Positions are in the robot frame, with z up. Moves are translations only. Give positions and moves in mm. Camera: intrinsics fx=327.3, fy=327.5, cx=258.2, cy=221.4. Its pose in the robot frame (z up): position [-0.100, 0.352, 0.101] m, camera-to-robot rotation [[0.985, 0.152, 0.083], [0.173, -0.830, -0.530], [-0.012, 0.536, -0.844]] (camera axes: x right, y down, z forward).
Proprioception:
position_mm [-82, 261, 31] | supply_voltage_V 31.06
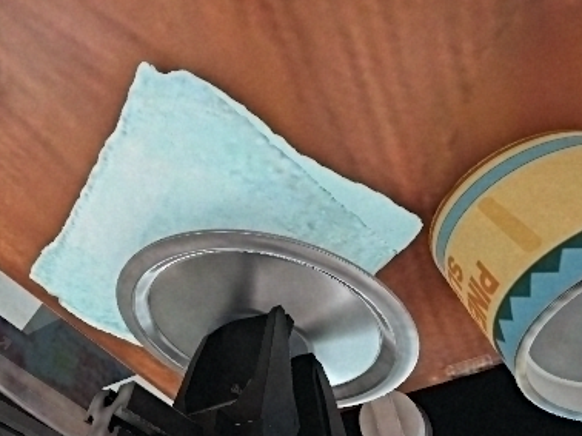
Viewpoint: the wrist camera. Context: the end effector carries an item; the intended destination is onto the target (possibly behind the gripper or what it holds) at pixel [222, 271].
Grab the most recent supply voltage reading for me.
31.06 V
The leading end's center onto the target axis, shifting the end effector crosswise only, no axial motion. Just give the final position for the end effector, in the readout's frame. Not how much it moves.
[-98, 270, 31]
